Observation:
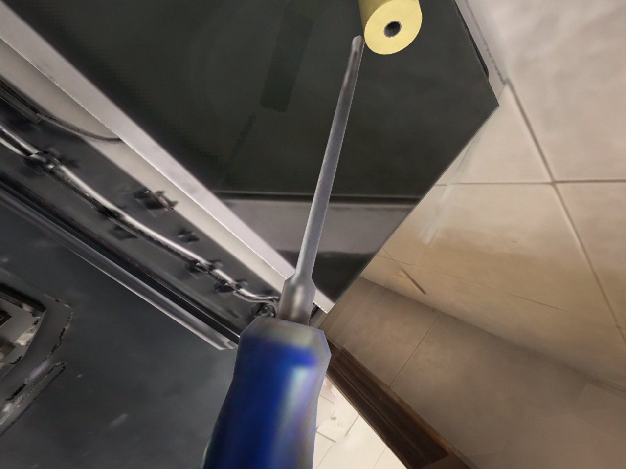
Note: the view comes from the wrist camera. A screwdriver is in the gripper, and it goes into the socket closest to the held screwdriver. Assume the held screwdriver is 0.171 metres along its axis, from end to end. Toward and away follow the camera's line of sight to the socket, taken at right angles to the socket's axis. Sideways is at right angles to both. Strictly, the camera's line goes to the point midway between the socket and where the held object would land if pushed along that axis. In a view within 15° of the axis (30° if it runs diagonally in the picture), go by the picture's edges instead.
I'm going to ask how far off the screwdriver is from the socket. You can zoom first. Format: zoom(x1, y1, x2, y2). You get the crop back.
zoom(290, 0, 410, 120)
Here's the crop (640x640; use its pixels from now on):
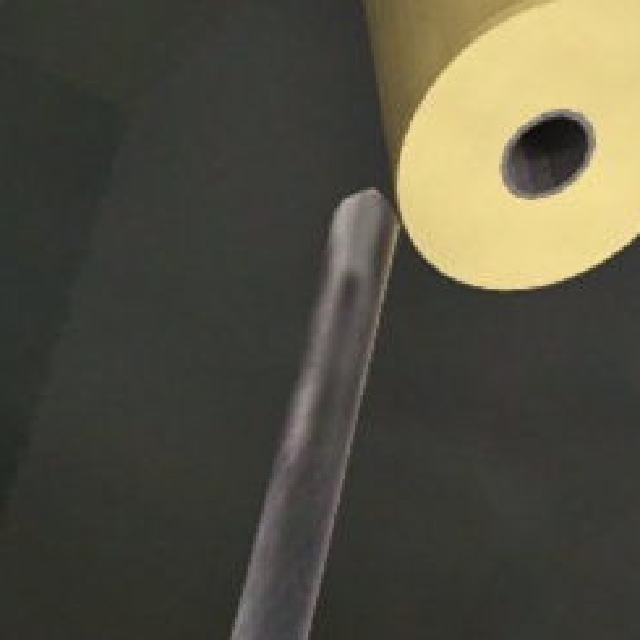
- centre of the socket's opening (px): (547, 155)
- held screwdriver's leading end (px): (373, 189)
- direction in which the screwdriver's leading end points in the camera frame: [0.20, -0.92, 0.34]
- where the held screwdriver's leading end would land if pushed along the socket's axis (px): (363, 125)

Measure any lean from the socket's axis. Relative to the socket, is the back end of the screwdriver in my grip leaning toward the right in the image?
No

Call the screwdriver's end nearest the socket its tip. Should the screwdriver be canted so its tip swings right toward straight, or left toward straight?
Left

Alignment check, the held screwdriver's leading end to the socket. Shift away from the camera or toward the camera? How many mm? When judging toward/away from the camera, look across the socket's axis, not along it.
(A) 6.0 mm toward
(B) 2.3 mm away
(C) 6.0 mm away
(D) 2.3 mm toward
C

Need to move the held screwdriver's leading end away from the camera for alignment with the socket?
yes

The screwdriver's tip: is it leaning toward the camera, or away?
away

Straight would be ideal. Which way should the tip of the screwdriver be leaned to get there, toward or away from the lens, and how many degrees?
Toward the lens, 6°

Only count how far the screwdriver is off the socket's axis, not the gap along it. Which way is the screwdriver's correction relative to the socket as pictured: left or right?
Right

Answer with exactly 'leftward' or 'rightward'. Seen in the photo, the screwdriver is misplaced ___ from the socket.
leftward
